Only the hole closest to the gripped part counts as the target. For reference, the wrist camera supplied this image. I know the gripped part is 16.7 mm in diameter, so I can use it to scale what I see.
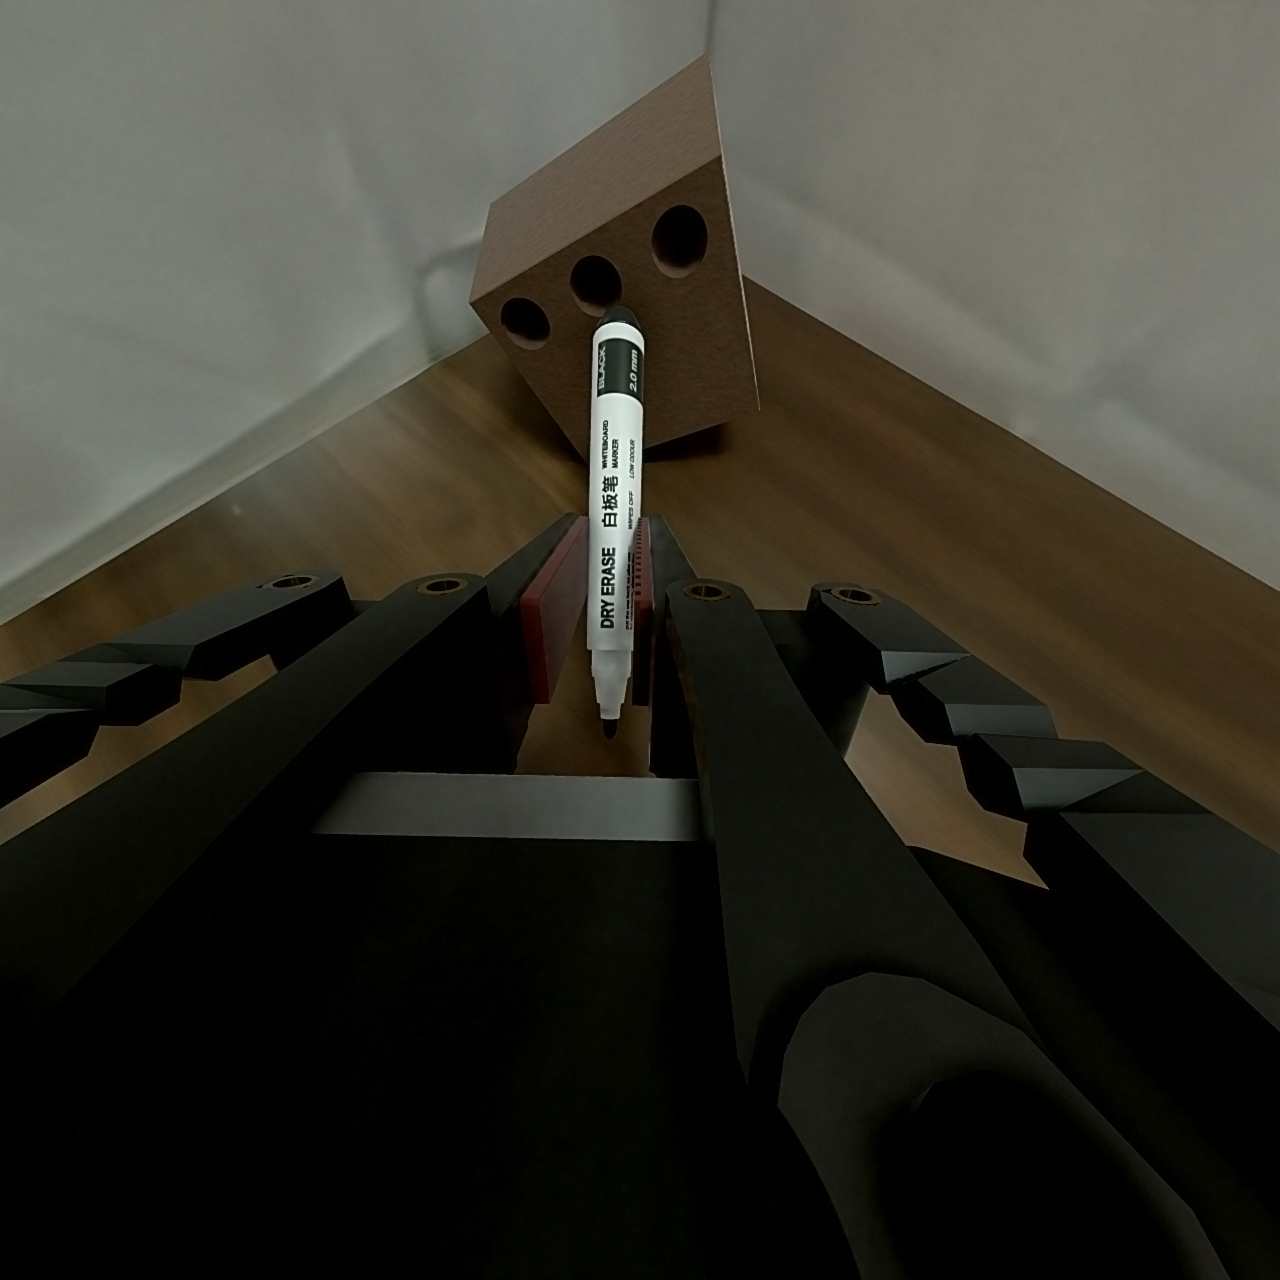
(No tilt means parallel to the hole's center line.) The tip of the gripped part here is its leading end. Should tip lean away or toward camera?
away
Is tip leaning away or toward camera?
toward
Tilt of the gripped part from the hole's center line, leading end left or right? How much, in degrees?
Left, 1 degree
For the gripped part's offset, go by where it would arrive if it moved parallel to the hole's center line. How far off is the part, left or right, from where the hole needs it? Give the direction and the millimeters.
8 mm right
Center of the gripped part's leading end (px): (619, 318)
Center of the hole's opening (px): (596, 288)
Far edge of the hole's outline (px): (595, 316)
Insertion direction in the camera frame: [0.00, -0.94, 0.33]
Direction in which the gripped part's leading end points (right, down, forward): [0.02, -1.00, 0.00]
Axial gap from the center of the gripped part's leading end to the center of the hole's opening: 15 mm
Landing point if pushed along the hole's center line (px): (620, 289)
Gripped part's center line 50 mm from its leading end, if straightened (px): (615, 436)
